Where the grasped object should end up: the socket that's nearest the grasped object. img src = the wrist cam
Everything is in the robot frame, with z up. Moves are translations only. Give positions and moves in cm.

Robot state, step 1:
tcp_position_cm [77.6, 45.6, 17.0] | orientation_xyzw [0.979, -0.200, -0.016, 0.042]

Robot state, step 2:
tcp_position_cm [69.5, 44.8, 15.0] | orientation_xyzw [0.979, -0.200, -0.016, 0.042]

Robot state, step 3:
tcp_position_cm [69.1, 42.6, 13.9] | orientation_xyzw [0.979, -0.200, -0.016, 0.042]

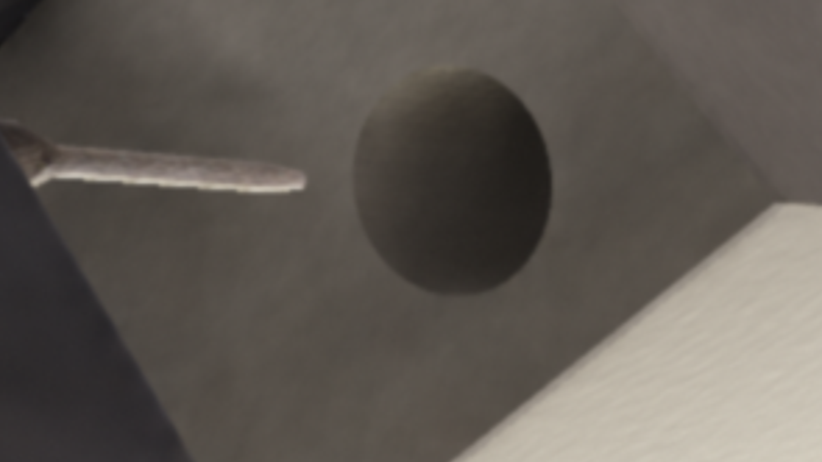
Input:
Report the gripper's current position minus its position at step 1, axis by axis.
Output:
[-8.5, -3.0, -3.1]

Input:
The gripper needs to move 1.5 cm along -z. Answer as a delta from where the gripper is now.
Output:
[0.0, 0.0, -1.5]
